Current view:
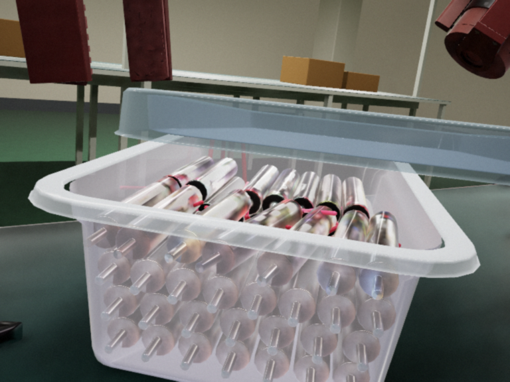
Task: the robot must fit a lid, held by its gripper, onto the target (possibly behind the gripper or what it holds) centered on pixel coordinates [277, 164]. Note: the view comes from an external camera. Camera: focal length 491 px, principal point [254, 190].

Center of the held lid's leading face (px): [356, 148]

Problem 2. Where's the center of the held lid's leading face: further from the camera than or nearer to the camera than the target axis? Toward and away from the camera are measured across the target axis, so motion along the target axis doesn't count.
Nearer

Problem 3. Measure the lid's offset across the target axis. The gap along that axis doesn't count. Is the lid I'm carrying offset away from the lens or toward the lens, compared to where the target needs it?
It's offset toward the lens.

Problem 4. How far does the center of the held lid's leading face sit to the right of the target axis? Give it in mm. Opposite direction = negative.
+29.4

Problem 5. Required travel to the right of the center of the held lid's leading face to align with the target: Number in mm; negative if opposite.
-29.4

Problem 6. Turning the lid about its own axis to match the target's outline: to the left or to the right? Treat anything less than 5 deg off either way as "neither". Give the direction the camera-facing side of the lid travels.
neither

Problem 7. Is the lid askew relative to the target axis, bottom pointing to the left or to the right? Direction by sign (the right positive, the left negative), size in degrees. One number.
+1

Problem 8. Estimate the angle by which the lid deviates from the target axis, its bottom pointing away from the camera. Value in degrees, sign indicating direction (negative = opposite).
-6
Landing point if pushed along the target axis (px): [351, 181]
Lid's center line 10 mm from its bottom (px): [360, 121]
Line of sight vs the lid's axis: 88 deg
